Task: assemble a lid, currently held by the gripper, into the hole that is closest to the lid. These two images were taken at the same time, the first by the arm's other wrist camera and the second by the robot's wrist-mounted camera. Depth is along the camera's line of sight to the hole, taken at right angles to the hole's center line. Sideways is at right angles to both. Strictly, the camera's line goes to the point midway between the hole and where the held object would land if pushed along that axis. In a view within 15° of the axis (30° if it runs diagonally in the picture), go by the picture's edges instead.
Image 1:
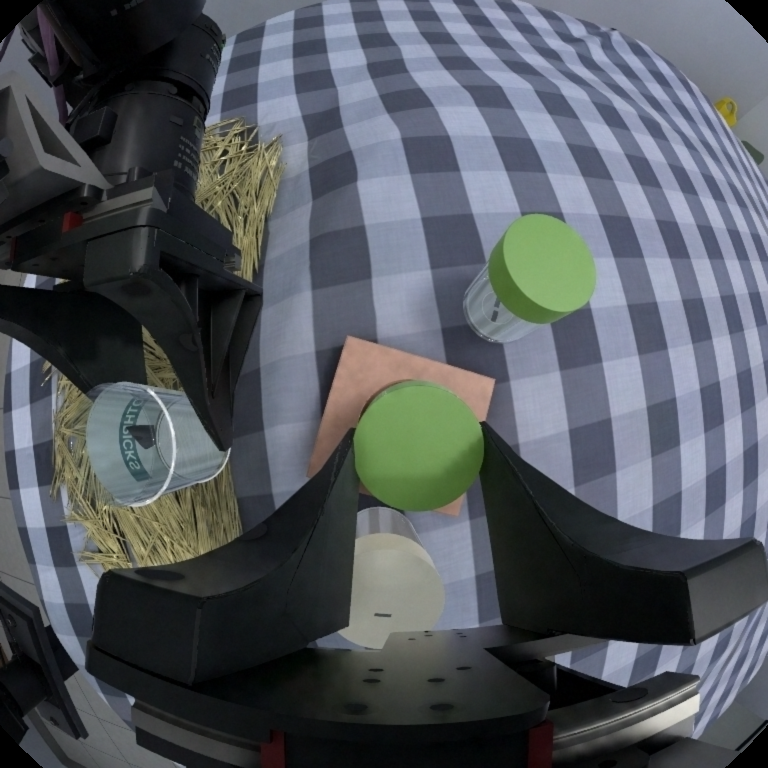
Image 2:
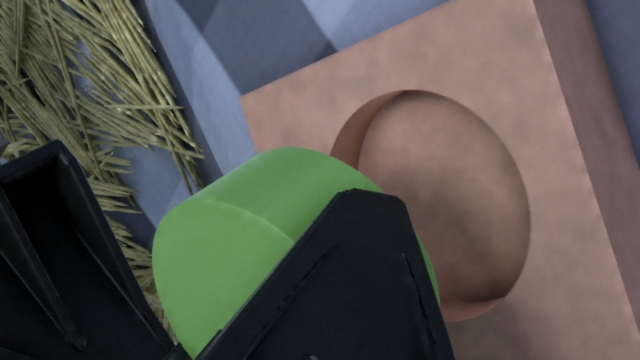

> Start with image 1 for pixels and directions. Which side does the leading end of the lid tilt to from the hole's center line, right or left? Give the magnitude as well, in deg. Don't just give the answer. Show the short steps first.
Leading end at (416, 437)
20 mm back along its center line: (418, 450)
If it were straight, that would be at (424, 440)
The difference has a component of 5.5 px left
At about 2.64 px/mm, that's 5.5 / 2.64 = 2.1 mm
Its tail end leans asin(2.1 / 20) = 6° that way, so its leading end points right
Answer: right, 6°
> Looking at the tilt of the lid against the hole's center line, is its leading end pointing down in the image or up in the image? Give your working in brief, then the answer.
Leading end at (416, 437)
20 mm back along its center line: (418, 450)
If it were straight, that would be at (424, 440)
The difference has a component of 10.3 px down in the image
At about 2.65 px/mm, that's 10.3 / 2.65 = 3.9 mm
Its tail end leans asin(3.9 / 20) = 11° that way, so its leading end points up in the image
Answer: up
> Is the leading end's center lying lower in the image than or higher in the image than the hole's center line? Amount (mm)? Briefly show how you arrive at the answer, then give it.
Leading end at (416, 437), hole at (408, 430)
Gap along the axis ≈ 34.2 mm
Pushed straight in, it lands at (407, 434)
Its miss has a component of 4.2 px down in the image
Scale that way ≈ 1.9 px/mm
Offset = 4.2 / 1.9 = 2.2 mm
Answer: lower, 2.2 mm
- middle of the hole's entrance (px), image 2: (418, 208)
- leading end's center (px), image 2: (325, 264)
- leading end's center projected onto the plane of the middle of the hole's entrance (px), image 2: (422, 217)
